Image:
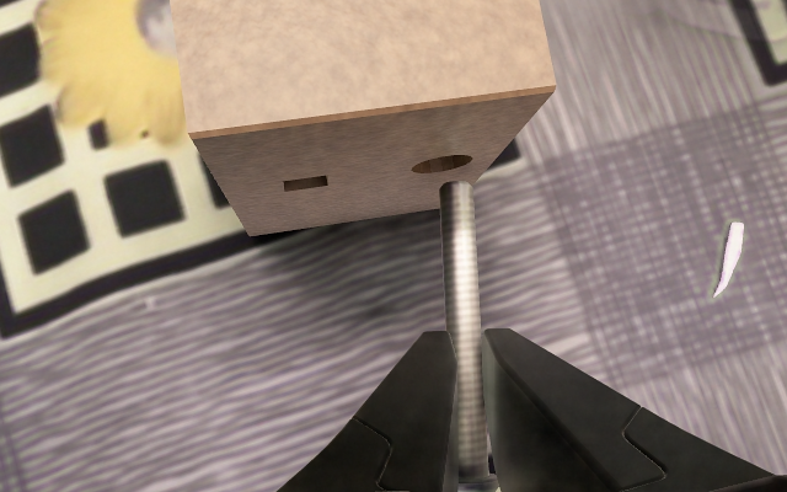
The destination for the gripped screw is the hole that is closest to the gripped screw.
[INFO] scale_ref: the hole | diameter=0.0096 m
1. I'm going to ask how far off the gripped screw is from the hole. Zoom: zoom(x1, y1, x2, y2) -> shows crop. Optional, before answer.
zoom(330, 70, 610, 350)
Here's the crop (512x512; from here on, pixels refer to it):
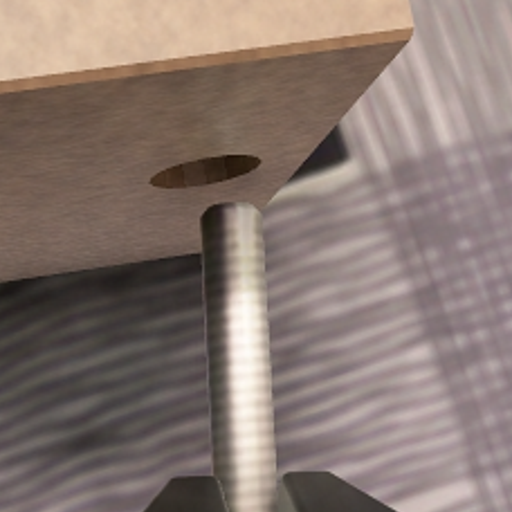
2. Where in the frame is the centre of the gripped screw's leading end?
[230, 207]
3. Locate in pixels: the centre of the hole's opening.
[205, 172]
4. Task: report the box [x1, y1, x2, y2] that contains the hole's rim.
[148, 154, 262, 188]
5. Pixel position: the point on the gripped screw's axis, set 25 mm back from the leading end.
[245, 491]
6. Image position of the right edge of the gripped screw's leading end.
[261, 205]
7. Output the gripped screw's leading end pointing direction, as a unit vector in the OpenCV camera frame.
[-0.04, -0.99, 0.14]
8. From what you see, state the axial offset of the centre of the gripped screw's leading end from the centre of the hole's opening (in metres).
0.0024 m
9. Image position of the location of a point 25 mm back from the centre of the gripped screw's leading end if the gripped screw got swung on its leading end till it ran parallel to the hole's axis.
[281, 487]
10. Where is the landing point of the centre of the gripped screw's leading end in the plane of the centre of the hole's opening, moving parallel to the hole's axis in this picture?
[225, 181]
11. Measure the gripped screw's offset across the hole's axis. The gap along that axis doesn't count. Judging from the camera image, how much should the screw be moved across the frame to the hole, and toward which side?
1.6 mm toward the left
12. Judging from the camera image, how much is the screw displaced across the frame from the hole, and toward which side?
1.6 mm toward the right
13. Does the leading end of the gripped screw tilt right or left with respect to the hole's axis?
right
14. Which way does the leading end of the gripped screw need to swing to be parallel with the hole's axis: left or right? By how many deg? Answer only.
left, 7°
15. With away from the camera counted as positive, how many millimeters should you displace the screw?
-5.1 mm
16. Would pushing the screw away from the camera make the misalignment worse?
Yes
